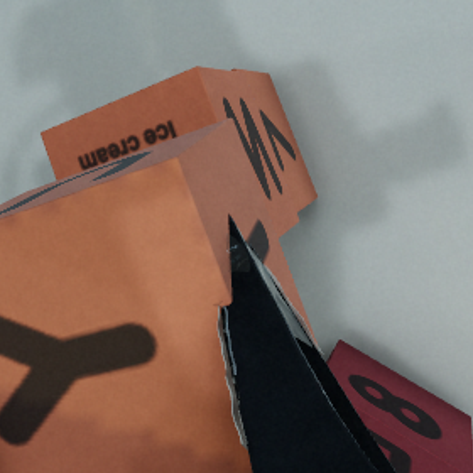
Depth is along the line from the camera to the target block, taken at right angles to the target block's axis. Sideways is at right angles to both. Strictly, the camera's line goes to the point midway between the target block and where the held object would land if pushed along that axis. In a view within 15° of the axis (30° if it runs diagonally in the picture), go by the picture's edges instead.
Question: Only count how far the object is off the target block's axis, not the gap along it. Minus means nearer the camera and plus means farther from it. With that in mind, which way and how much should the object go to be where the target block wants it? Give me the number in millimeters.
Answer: +12 mm
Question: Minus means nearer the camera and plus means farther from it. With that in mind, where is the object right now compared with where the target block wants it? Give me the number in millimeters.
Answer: -12 mm
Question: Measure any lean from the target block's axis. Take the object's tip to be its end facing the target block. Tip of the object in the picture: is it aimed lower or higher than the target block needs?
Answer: higher
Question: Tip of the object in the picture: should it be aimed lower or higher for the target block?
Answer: lower
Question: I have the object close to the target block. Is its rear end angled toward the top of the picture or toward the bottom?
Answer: Bottom
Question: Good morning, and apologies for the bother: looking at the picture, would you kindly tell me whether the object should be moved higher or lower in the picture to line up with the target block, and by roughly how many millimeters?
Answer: Higher, by 18 mm
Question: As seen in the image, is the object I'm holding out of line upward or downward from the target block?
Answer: downward
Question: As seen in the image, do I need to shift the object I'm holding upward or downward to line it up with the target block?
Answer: upward
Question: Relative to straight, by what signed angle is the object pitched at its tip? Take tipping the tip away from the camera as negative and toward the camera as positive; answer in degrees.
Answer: -3°
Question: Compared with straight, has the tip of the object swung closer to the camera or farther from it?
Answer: farther
